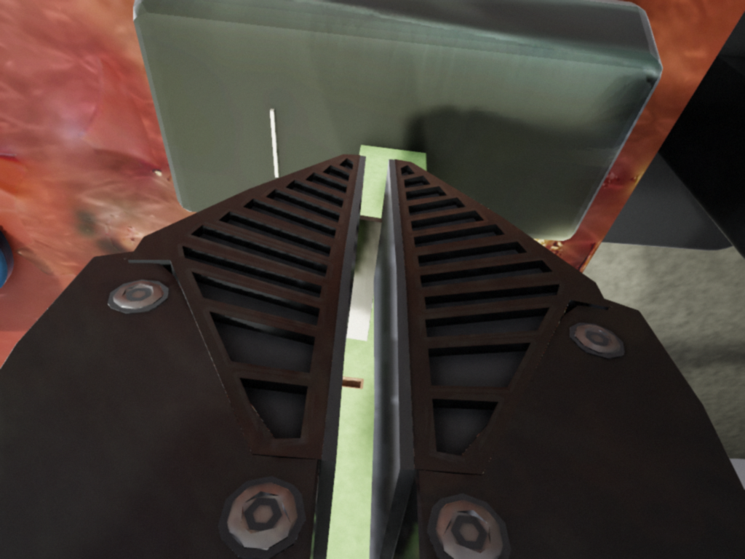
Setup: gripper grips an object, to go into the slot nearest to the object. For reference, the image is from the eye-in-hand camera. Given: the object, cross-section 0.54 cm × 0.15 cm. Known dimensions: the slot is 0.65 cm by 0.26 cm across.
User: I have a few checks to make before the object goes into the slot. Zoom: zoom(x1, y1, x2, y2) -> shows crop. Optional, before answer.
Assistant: zoom(280, 230, 470, 420)
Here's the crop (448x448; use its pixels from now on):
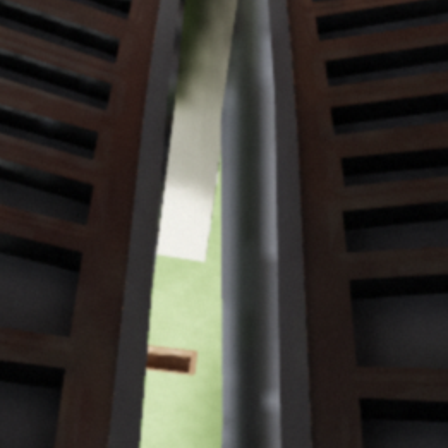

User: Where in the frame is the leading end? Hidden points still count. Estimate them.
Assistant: (180, 253)

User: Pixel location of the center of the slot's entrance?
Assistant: (161, 359)

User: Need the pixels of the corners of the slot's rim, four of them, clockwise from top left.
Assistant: (133, 345), (191, 352), (189, 373), (130, 366)

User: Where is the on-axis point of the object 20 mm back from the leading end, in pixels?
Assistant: (197, 110)

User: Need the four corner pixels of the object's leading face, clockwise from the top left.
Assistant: (156, 244), (207, 252), (205, 262), (154, 254)

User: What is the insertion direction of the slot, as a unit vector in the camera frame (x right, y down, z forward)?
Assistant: [-0.10, 0.69, 0.72]

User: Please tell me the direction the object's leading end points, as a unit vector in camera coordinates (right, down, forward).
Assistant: [-0.10, 0.75, 0.65]

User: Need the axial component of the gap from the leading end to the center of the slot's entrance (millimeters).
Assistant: 12.2

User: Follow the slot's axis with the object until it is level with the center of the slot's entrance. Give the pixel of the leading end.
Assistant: (173, 317)

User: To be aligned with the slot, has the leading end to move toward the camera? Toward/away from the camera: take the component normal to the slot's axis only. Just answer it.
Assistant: Yes

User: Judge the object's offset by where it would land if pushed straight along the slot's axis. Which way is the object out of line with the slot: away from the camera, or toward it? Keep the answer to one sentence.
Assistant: It is out of line away from the camera.

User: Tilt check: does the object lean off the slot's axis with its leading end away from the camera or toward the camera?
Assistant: Toward

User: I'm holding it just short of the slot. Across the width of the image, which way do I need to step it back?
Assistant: To the left.

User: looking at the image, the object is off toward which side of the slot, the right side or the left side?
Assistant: the right side

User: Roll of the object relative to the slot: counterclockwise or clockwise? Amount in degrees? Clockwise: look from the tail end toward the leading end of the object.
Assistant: 3.3° clockwise
